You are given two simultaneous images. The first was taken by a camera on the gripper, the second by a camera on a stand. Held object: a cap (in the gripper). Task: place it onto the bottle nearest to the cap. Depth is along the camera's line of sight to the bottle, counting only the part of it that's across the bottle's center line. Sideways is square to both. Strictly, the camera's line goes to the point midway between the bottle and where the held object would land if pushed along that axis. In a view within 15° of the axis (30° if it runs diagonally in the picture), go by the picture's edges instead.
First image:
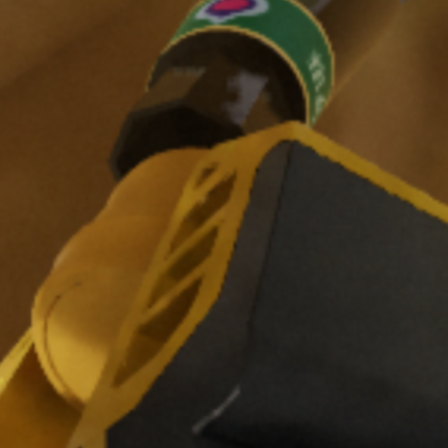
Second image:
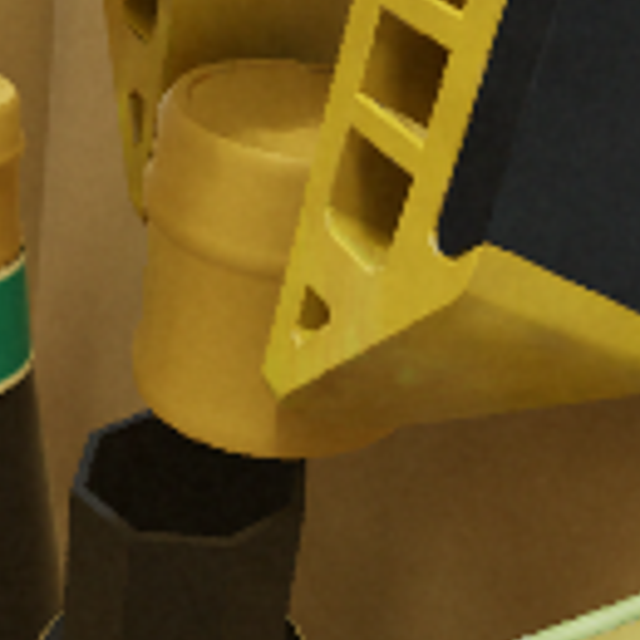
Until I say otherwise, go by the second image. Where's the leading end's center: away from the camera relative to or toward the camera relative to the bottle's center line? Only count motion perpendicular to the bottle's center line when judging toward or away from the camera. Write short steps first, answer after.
The second image: leading end at (278, 371), bottle at (196, 468)
The first image: leading end at (205, 240), bottle at (183, 173)
Let g be the gap along the axis, d the offset away from the second image's camera, and s the offset to the right in the second image
s ≈ 8.3 mm
In the second image it looks 11.9 mm out along the axis: 0.79 g + 0.61 d - 0.02 s = 11.9
In the first image it looks 7.1 mm out along the axis: 0.51 g - 0.69 d + 0.51 s = 7.1
Solving: g = 11.8 mm, d = 4.5 mm
=> Away
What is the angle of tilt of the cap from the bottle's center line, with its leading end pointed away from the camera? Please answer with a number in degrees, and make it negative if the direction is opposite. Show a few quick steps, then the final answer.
Leading end at (278, 371)
30 mm back along its center line: (310, 140)
If it were straight, that would be at (309, 138)
The difference has a component of 1.7 px toward the camera
At about 3.29 px/mm, that's 1.7 / 3.29 = 0.5 mm
Its back end leans asin(0.5 / 30) = 1° that way, so its leading end points away from the camera
=> 1
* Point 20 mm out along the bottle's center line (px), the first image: (146, 226)
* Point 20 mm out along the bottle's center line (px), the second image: (210, 324)
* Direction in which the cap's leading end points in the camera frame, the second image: [-0.19, 0.88, 0.43]
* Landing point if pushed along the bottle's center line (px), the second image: (268, 451)
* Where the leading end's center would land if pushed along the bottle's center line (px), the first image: (223, 208)
